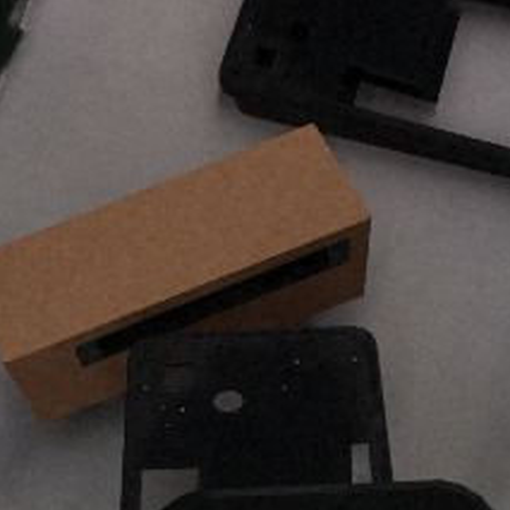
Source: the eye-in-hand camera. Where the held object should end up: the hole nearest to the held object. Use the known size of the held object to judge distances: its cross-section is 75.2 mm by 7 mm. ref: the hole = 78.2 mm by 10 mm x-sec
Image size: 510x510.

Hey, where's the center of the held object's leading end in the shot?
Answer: x=250, y=335
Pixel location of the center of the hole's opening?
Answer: x=214, y=303
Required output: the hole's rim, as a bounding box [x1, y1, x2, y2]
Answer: [95, 247, 329, 358]
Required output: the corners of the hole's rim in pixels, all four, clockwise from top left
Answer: x=95, y=340, x=329, y=247, x=328, y=267, x=102, y=358
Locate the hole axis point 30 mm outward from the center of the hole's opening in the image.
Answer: x=251, y=378
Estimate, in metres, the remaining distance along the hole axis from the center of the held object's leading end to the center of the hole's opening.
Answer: 0.0158 m
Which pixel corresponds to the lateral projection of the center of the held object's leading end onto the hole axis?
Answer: x=233, y=341
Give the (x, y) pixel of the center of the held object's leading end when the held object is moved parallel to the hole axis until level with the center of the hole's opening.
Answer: x=231, y=297
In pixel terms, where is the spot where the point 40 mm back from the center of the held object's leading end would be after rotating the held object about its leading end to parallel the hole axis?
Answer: x=303, y=440
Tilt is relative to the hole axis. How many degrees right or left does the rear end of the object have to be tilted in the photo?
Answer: 20° right.
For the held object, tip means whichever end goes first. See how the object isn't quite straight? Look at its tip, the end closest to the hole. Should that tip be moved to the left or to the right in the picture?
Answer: Left
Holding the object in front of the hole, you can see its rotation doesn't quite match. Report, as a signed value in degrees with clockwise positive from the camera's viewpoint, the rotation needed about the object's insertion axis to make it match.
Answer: -3 degrees
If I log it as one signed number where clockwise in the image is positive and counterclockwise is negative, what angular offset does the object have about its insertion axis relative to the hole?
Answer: 3°
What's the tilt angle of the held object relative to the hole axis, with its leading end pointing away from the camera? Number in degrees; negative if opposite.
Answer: 8
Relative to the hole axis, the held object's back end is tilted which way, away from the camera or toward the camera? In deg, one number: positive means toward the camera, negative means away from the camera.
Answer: 8
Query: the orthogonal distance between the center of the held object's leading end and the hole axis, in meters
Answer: 0.0057 m
